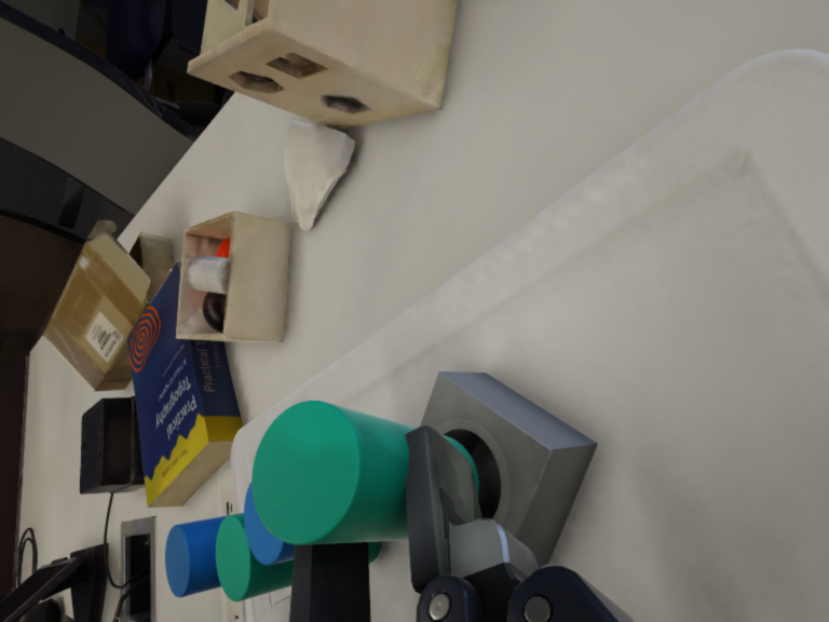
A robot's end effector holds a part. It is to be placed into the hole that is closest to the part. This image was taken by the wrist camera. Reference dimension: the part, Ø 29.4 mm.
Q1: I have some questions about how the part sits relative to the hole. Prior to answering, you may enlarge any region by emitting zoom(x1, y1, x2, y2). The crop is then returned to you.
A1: zoom(130, 182, 570, 622)
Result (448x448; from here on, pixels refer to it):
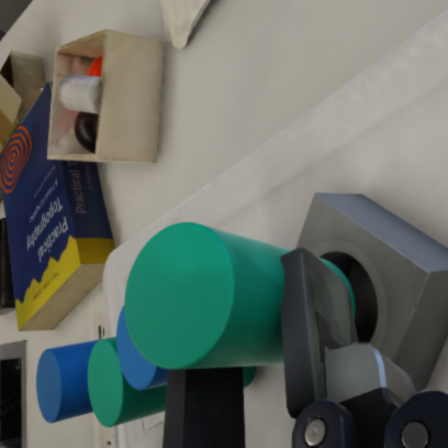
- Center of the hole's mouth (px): (338, 302)
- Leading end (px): (309, 308)
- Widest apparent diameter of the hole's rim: 106 px
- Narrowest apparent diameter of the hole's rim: 73 px
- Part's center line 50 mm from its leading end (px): (202, 295)
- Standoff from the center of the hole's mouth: 12 mm
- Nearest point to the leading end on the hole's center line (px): (310, 307)
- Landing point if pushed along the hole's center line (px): (337, 304)
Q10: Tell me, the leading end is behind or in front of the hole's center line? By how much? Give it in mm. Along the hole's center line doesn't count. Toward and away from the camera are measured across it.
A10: 0 mm
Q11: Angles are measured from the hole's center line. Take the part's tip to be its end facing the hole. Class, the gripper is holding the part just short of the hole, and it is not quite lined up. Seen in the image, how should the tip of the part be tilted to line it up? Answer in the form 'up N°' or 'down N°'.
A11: up 7.1°
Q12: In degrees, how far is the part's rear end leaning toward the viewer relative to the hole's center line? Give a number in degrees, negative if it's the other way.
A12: 18.8
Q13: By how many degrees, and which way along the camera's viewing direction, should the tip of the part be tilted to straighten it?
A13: 18.8° toward the camera
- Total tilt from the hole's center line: 20.1 degrees
